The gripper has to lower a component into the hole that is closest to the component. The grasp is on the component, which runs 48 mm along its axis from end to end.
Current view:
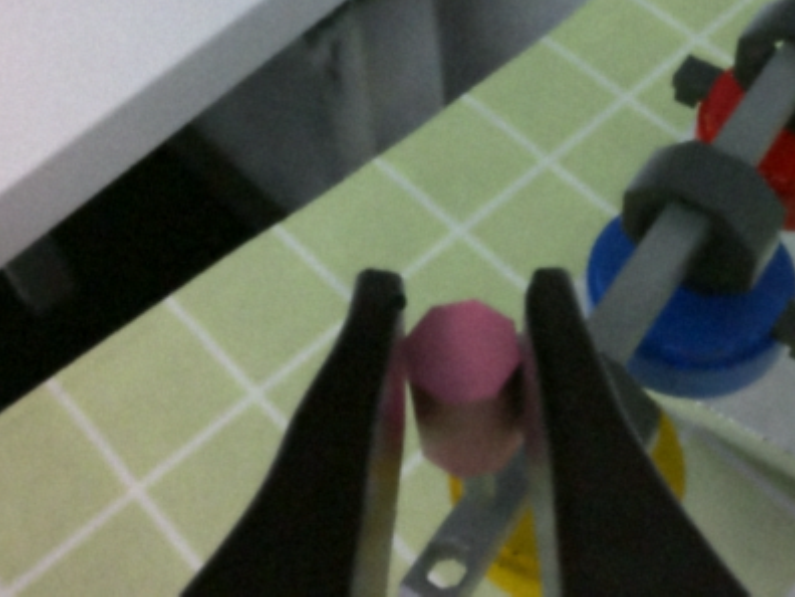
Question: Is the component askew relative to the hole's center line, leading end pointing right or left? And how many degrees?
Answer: 0°
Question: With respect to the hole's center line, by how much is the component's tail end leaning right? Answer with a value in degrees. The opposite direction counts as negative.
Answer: 0
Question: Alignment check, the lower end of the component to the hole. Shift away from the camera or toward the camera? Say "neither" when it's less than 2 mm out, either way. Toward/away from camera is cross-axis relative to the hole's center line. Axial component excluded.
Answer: toward
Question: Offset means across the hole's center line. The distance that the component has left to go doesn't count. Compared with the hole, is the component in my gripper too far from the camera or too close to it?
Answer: It's too far from the camera.
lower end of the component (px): (479, 503)
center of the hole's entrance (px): (445, 564)
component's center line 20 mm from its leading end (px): (473, 446)
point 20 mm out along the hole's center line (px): (437, 512)
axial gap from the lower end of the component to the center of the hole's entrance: 2 mm
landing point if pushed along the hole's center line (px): (480, 508)
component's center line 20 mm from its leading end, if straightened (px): (474, 447)
